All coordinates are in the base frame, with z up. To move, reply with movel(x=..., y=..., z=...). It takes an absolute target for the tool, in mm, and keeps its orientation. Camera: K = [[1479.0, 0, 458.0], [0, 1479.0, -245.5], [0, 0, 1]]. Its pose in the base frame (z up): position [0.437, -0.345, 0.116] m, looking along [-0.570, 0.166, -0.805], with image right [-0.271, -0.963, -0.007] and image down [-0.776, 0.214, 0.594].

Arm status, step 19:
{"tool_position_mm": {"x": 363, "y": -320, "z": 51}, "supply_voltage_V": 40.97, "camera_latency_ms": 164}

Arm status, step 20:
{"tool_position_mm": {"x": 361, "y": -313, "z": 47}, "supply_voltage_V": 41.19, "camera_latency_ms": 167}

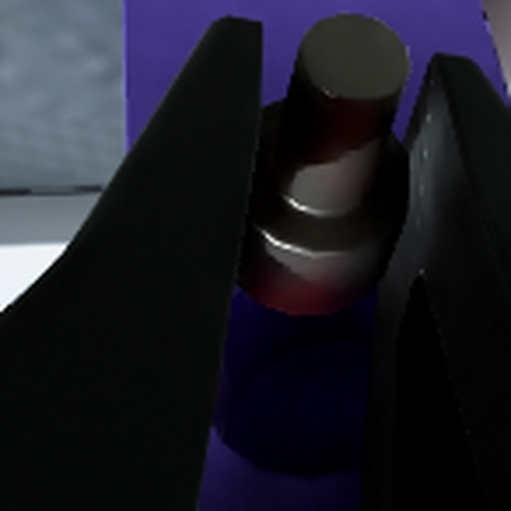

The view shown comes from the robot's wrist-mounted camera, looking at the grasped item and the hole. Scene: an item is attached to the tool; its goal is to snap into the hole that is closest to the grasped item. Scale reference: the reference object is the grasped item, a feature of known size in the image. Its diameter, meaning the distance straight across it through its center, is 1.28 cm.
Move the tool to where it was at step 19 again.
movel(x=363, y=-320, z=51)
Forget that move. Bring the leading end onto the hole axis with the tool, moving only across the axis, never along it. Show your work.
Now at {"x": 361, "y": -313, "z": 47}
Move by {"x": 0, "y": 0, "z": 2}
x: 361 + 0 = 361
y: -313 + 0 = -313
z: 47 + 2 = 49
Answer: movel(x=361, y=-313, z=49)
